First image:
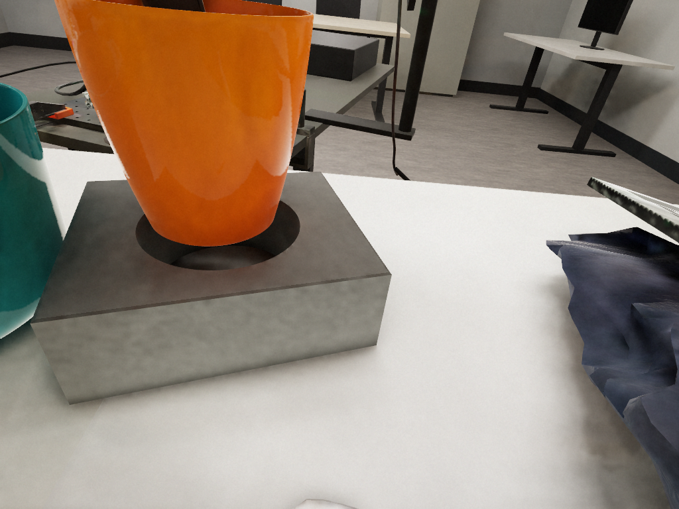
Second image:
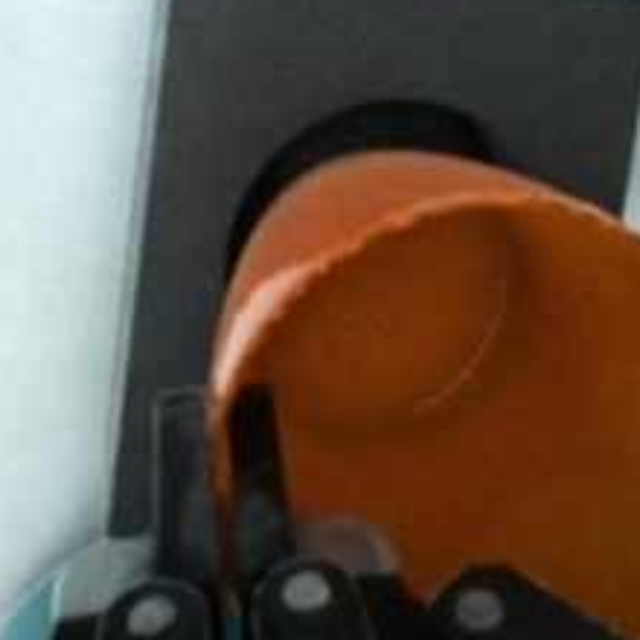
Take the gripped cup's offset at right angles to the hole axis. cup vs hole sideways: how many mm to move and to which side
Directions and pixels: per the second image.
4.8 mm, right
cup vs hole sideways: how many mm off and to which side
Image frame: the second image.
4.8 mm, left
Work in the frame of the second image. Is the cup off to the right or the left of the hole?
It's off to the left.
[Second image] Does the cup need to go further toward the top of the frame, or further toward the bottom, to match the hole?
Further toward the top
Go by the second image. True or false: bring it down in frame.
False
